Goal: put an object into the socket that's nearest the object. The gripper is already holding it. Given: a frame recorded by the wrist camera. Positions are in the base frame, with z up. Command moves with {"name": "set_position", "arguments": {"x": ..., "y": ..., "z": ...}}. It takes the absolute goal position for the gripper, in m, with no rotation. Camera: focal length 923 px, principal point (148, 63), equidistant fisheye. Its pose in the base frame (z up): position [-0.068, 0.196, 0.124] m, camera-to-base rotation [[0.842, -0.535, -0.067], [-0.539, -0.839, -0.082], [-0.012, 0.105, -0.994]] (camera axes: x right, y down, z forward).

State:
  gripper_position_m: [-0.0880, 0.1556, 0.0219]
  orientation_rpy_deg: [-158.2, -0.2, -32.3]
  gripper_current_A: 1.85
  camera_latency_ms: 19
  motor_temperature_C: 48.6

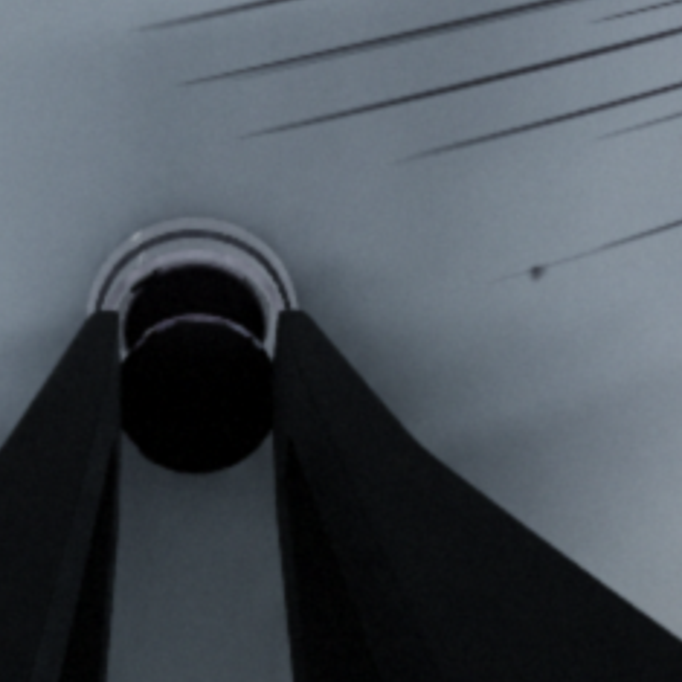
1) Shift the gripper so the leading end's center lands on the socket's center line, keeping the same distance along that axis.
{"name": "set_position", "arguments": {"x": -0.0866, "y": 0.1576, "z": 0.0219}}
